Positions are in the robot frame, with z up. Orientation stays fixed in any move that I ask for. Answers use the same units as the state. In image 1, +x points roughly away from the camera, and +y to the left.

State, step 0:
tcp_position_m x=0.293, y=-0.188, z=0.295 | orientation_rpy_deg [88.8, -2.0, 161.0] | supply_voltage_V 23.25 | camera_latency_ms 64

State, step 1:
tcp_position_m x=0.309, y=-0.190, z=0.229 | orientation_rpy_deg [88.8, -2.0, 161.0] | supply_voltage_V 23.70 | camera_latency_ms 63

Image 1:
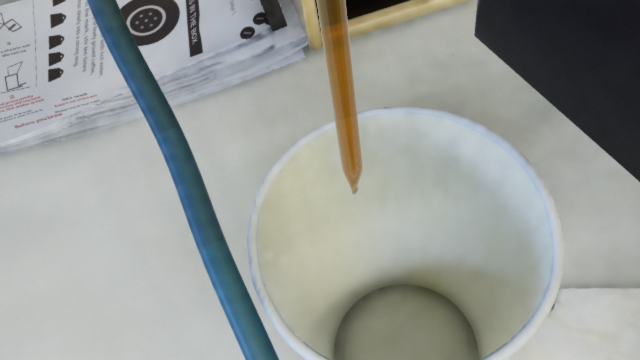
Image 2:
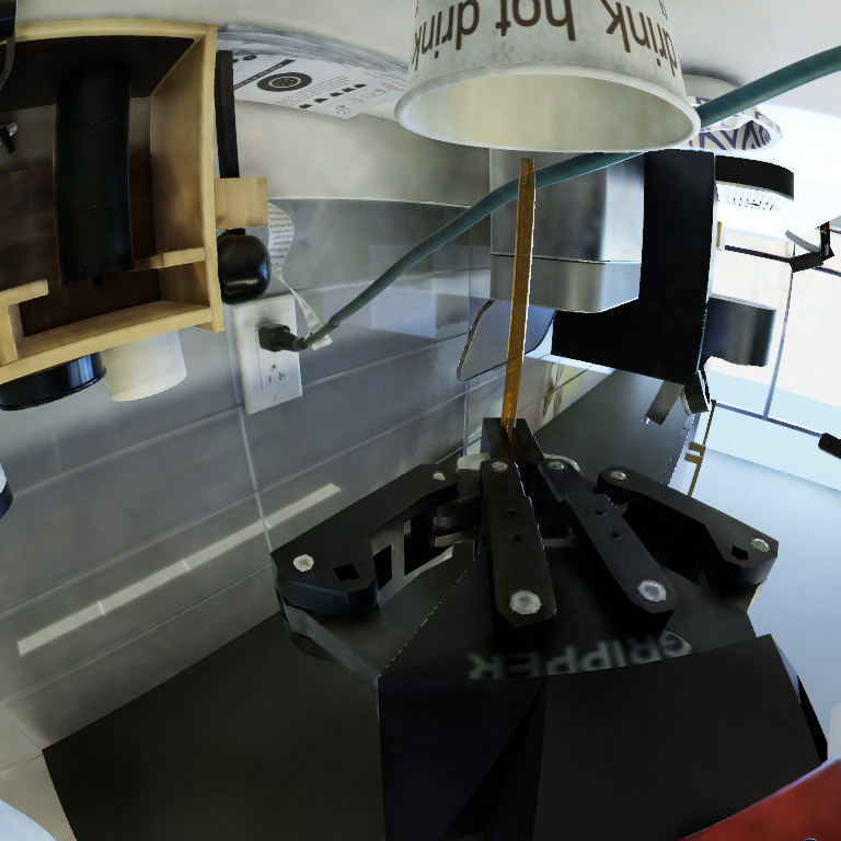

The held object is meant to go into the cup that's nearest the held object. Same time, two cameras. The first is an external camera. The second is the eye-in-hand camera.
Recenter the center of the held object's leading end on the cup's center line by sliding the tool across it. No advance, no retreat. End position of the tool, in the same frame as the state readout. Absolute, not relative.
x=0.302, y=-0.202, z=0.229
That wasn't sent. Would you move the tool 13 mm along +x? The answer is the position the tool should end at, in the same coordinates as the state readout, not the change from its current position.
x=0.322, y=-0.190, z=0.229
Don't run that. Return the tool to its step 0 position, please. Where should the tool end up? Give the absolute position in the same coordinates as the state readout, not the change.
x=0.293, y=-0.188, z=0.295
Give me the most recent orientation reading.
[88.8, -2.0, 161.0]
